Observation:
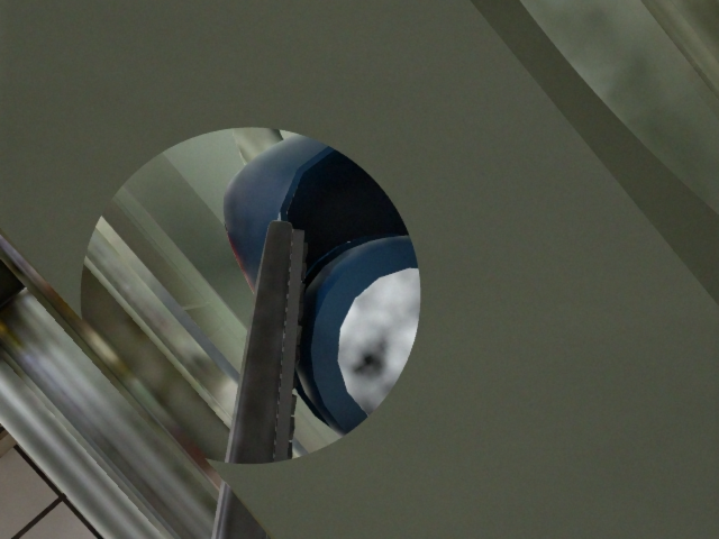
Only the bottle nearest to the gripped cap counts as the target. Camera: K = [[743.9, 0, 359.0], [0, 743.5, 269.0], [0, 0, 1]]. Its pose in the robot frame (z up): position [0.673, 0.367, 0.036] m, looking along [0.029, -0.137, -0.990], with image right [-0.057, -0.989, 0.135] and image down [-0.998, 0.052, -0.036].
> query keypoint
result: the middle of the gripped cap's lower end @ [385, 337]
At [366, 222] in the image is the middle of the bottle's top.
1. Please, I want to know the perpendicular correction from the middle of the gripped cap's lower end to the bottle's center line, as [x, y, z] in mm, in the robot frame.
[23.9, 1.9, 0.0]
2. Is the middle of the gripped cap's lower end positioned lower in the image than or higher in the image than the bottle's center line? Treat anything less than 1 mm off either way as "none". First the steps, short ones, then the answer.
Leading end at [385, 337], bottle at [366, 222]
Gap along the axis ≈ 4.4 mm
Pushed straight on, it lands at [382, 336]
Its miss has a component of 113.3 px toward the bottom of the picture
Scale that way ≈ 4.77 px/mm
Offset = 113.3 / 4.77 = 23.8 mm
=> lower
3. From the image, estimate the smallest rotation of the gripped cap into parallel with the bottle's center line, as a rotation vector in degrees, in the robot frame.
[-3, 2, 0]
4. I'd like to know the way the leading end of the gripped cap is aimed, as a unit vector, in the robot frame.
[0.03, 0.05, -1.00]
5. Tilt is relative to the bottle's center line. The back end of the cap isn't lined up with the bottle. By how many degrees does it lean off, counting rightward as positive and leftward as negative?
+3°
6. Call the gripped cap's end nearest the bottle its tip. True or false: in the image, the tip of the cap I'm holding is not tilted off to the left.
False
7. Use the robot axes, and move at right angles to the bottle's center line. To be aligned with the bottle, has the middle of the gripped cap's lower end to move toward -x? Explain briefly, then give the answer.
Move to the right ≈ -3.3 mm, along [-0.06, -1.00, 0.00]
Move toward the bottom of the picture ≈ -23.7 mm, along [-1.00, 0.06, 0.00]
x: -3.3 × -0.06 + -23.7 × -1.0 = 23.9 mm
=> no
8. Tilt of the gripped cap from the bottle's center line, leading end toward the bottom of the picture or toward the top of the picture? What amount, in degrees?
up, 2°
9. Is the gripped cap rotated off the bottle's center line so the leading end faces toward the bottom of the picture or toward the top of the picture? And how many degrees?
up, 2°
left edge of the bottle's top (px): [280, 221]
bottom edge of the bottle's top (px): [366, 308]
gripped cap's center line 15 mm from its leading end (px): [403, 344]
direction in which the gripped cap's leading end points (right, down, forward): [-0.19, 0.01, 0.98]
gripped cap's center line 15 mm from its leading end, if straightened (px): [399, 341]
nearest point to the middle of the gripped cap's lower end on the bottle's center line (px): [369, 220]
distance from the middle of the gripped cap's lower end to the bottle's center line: 24.0 mm
